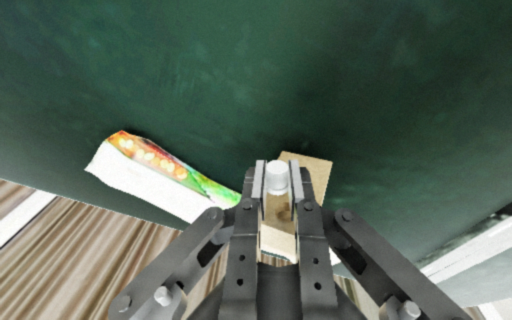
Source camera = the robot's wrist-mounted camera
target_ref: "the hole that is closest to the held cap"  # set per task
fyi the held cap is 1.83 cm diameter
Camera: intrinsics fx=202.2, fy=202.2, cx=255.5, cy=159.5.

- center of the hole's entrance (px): x=287, y=211
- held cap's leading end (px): x=276, y=186
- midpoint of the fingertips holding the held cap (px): x=277, y=175
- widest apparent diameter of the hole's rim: 25 px
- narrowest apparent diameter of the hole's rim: 20 px
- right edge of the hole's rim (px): x=299, y=212
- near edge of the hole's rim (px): x=286, y=222
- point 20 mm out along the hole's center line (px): x=288, y=195
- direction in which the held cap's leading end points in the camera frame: [0.05, 0.79, 0.62]
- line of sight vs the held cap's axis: 45 degrees
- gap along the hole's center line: 26.6 mm
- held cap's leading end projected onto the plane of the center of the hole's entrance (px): x=276, y=208
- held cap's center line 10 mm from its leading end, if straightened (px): x=276, y=176
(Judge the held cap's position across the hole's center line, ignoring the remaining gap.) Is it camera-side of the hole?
No.
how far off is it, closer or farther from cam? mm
farther, 2.2 mm
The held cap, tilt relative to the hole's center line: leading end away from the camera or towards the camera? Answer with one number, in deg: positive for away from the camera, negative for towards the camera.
-1
